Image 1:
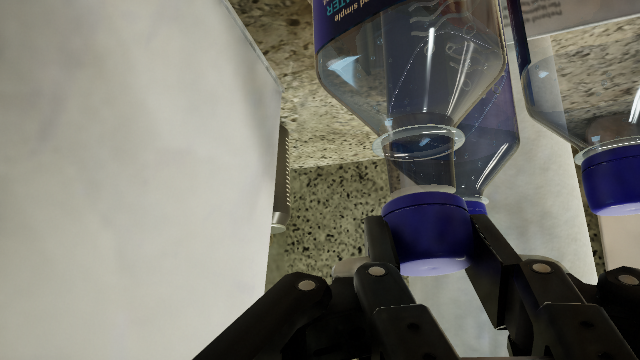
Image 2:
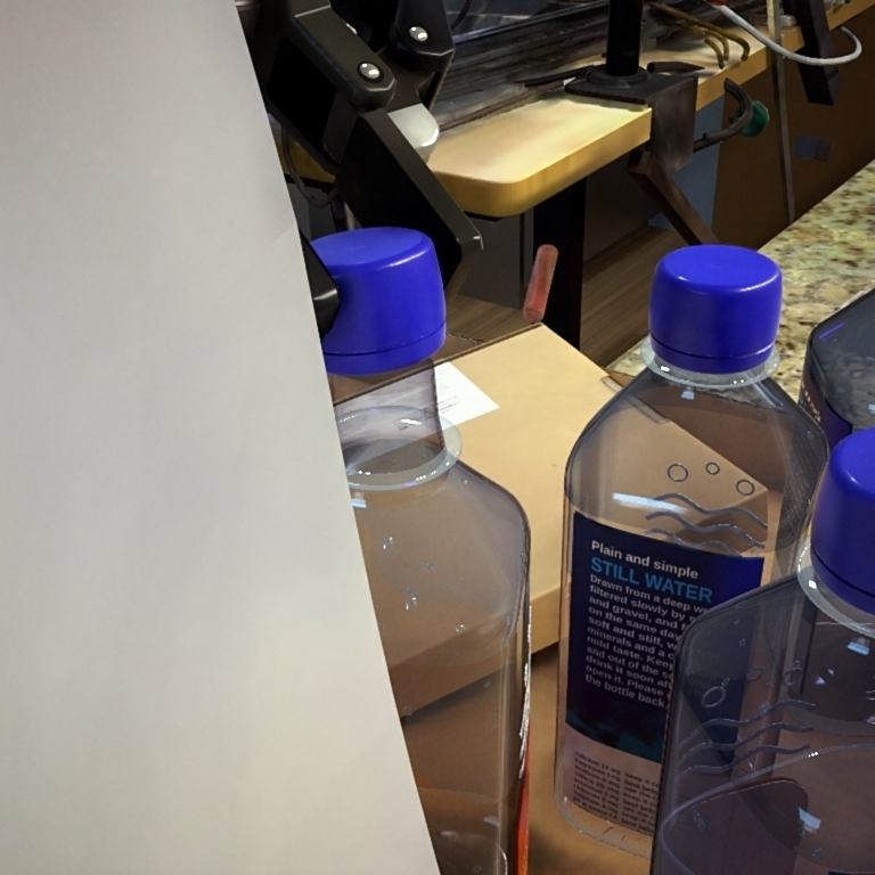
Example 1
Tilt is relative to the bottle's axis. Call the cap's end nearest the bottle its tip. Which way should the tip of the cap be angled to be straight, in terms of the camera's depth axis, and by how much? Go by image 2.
Away from the camera, 6°

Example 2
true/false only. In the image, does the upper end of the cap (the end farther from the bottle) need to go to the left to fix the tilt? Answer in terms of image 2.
false

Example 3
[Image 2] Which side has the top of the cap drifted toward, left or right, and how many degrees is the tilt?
Left, 5°
